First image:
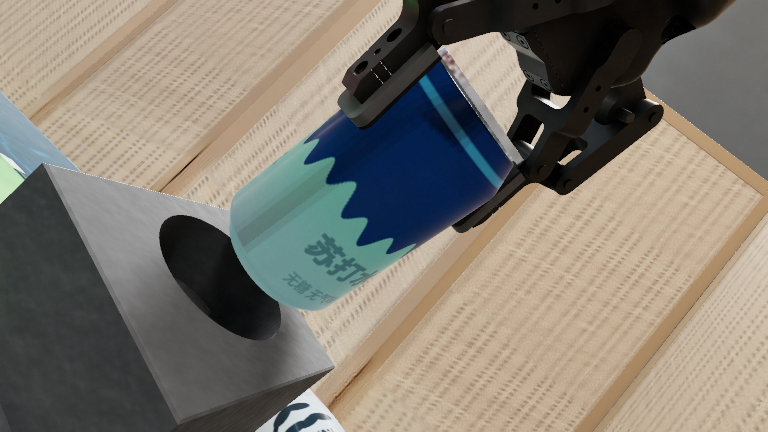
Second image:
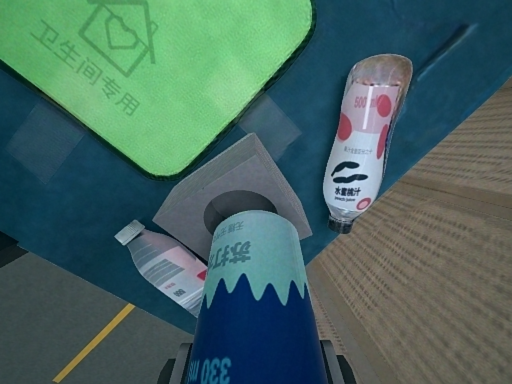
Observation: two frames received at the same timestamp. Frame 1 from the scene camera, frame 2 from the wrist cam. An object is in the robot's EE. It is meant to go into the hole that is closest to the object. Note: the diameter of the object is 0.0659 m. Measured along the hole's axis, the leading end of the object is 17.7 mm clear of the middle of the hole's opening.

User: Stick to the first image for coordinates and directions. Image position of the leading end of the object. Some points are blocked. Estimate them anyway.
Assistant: x=273, y=256
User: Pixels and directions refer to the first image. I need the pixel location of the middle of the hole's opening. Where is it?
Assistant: x=225, y=275
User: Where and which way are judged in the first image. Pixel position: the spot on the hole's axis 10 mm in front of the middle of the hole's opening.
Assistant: x=241, y=261
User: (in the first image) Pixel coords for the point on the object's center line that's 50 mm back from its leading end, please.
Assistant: x=357, y=195
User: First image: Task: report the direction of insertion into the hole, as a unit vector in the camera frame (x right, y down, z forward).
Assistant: [-0.76, 0.64, 0.15]
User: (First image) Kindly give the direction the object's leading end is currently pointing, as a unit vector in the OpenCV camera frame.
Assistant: [-0.79, 0.55, 0.28]
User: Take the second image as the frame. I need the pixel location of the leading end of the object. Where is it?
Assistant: x=255, y=230
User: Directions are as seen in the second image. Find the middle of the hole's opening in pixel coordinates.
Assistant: x=241, y=221
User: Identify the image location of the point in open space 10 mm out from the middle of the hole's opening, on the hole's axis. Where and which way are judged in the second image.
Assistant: x=240, y=229
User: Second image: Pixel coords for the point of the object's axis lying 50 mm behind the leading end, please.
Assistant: x=256, y=298
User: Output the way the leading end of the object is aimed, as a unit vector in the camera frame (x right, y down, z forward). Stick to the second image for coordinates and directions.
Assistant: [-0.01, -0.68, 0.73]
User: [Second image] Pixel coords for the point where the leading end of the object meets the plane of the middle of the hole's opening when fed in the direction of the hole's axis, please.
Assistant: x=255, y=216
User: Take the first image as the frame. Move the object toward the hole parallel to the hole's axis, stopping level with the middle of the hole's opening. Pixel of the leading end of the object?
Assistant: x=245, y=280
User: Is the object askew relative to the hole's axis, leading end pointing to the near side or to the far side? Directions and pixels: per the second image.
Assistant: near side
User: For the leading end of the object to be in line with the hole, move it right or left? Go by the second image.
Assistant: left
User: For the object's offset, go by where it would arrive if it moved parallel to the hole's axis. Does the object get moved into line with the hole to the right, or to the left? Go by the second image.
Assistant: left
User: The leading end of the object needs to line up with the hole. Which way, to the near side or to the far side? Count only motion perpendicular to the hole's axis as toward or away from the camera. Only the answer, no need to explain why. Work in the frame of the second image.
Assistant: far side
